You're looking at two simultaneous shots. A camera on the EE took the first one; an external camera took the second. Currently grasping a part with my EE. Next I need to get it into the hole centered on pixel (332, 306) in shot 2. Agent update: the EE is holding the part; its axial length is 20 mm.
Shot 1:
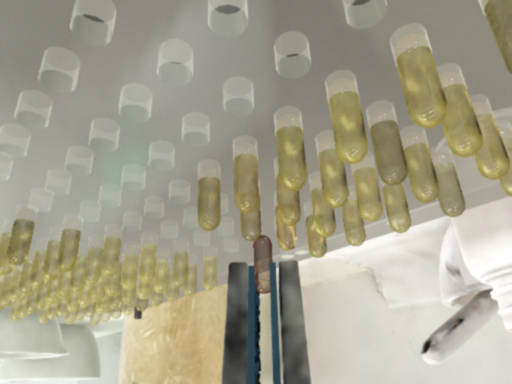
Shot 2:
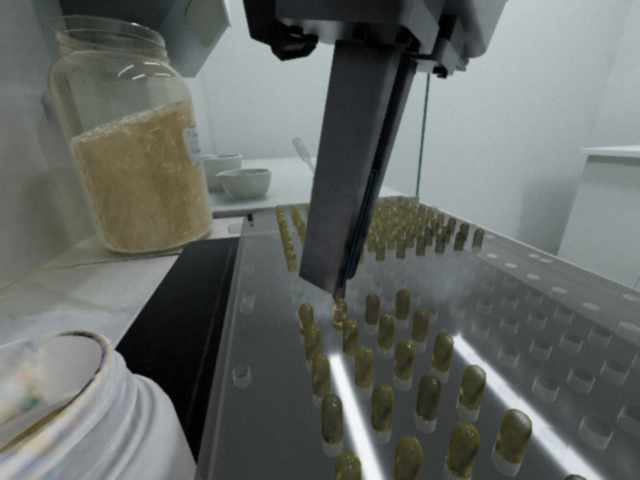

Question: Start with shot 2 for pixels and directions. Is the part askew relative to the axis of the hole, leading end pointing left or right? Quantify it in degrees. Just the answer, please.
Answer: 3.4 degrees left
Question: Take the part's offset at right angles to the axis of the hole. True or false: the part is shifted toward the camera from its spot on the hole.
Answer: True
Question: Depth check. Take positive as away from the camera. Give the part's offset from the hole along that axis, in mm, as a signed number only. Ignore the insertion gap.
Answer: -5
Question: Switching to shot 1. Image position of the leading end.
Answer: (262, 235)
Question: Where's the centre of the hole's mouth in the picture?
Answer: (253, 221)
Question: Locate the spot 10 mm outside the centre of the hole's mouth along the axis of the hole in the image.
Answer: (254, 248)
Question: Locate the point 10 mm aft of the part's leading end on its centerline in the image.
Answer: (263, 264)
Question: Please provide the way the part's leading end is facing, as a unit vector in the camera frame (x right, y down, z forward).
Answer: [-0.03, -0.87, 0.49]
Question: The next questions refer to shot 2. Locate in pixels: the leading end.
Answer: (338, 300)
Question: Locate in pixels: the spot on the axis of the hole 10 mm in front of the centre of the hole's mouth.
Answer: (331, 290)
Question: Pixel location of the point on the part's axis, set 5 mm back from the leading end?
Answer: (338, 291)
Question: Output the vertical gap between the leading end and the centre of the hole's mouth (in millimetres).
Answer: 7
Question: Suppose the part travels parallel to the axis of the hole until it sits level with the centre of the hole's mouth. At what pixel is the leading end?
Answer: (338, 313)
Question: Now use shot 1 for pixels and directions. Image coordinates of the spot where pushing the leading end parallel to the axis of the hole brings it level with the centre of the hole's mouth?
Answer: (261, 215)
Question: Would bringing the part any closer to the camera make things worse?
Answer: Yes
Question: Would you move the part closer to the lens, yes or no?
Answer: No
